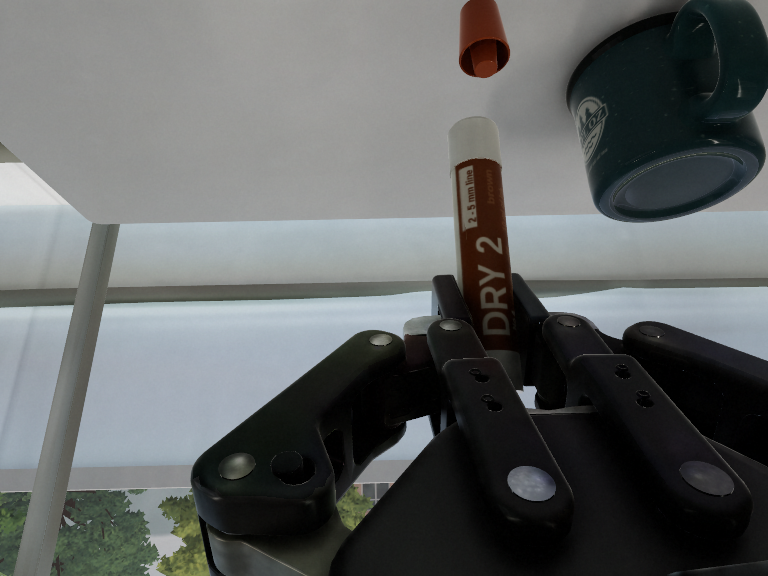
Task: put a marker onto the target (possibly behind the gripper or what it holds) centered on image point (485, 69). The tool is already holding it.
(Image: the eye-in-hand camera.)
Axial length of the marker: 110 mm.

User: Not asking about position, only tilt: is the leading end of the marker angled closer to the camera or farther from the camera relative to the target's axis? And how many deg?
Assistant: closer, 1°
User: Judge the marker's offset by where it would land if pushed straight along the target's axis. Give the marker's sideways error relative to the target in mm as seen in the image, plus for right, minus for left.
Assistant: -7 mm
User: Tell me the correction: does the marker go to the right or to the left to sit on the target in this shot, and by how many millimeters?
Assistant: To the right, 7 millimeters
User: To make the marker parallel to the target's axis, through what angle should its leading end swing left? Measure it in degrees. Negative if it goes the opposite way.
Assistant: +1
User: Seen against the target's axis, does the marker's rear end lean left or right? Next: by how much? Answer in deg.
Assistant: left, 1°
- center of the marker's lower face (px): [472, 131]
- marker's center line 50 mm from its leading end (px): [483, 263]
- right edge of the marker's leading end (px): [498, 127]
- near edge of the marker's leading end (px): [469, 115]
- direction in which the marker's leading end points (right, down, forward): [-0.01, -0.94, 0.34]
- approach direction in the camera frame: [-0.02, -0.93, 0.36]
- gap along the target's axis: 26 mm
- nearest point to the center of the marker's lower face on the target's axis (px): [493, 127]
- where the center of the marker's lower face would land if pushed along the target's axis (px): [466, 74]
